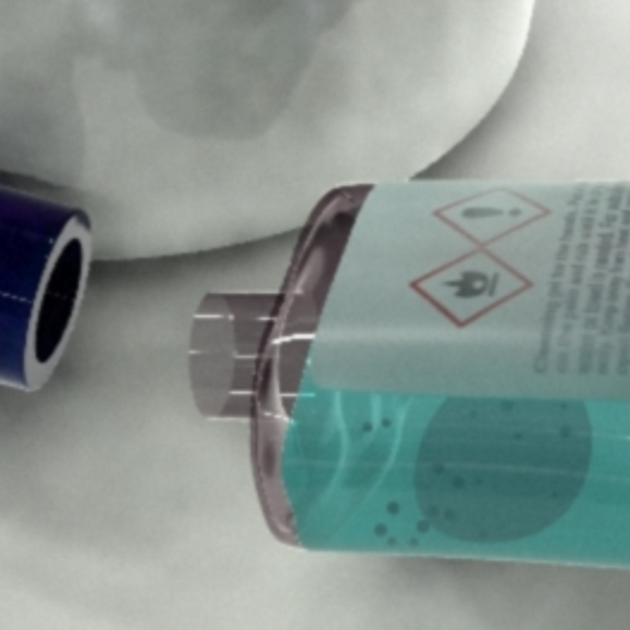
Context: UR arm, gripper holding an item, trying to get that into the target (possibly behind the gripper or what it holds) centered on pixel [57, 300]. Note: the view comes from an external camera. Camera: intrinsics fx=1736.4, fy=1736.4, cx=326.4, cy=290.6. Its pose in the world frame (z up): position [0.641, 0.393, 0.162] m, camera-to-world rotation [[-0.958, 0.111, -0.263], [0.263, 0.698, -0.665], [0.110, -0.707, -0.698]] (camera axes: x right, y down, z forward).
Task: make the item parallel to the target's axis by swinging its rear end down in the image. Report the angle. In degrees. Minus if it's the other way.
12
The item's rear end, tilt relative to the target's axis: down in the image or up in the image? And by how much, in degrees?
Up, 12 degrees
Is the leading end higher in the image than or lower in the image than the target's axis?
Lower
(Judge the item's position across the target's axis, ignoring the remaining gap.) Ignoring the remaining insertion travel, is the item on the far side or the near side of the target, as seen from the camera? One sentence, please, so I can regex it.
It is on the far side.
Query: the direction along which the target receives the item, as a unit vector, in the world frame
[0.87, -0.49, 0.00]
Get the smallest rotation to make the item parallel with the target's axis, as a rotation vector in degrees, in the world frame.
[-9, -15, -1]
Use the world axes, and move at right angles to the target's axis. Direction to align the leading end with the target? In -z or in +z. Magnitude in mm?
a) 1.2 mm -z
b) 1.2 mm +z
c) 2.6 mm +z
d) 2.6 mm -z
c
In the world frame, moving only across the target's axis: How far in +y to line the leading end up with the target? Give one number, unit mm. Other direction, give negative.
0.1
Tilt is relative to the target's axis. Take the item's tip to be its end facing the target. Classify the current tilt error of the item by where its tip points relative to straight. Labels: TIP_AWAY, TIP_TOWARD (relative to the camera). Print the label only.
TIP_AWAY
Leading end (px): (212, 354)
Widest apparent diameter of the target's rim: 129 px
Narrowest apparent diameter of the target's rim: 32 px
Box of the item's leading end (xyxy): [189, 290, 234, 419]
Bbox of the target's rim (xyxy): [34, 237, 80, 362]
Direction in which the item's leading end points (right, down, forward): [-0.95, -0.02, 0.30]
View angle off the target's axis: 76 degrees
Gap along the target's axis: 19.1 mm
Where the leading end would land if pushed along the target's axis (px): (58, 314)
